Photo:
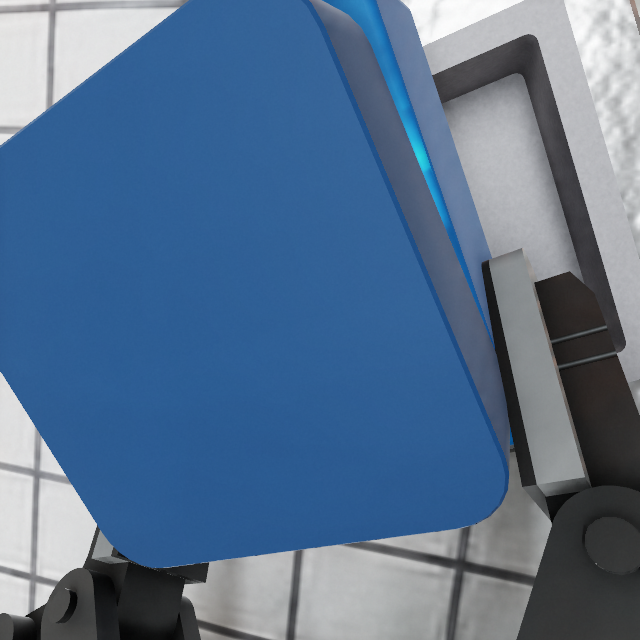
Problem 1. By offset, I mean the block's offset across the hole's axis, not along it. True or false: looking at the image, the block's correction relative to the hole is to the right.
True
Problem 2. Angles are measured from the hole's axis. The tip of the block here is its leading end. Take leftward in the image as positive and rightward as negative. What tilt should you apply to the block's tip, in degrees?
5°
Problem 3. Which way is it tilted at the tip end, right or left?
right
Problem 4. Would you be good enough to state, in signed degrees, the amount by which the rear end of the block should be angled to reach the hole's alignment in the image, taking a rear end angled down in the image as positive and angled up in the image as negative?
-16°
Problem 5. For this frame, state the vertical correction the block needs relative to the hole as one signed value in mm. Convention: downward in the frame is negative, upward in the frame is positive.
+1.5 mm
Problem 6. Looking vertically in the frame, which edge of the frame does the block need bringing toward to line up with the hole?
The top edge
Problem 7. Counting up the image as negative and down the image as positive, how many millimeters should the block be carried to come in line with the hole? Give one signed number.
-1.5 mm
